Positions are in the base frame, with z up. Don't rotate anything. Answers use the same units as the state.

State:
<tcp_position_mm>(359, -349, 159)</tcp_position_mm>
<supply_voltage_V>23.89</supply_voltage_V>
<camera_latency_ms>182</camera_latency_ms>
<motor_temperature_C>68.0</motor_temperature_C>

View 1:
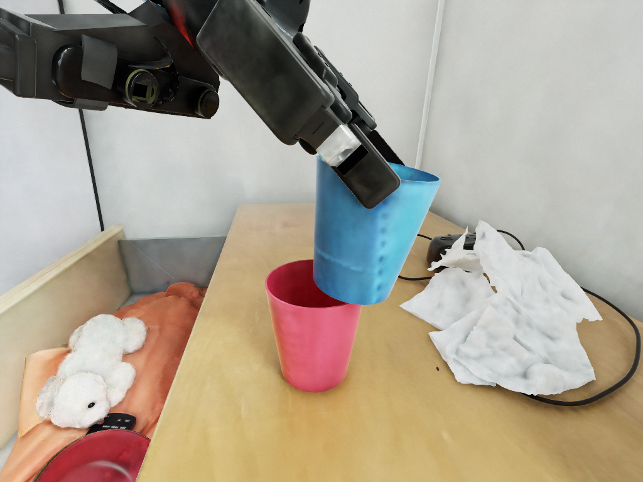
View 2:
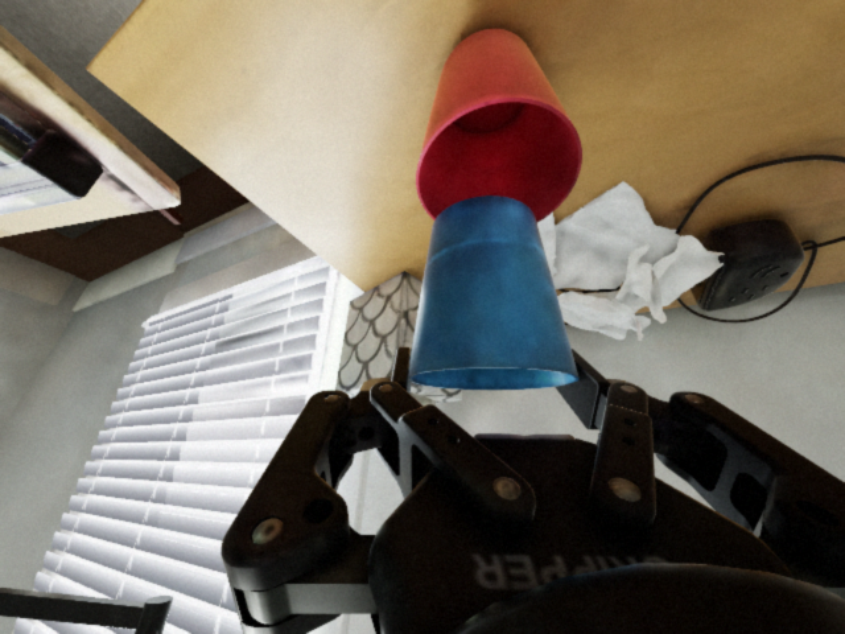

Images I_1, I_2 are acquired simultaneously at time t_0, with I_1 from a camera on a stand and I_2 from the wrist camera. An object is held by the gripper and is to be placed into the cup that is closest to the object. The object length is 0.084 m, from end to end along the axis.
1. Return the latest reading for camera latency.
182 ms
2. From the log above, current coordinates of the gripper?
(359, -349, 159)
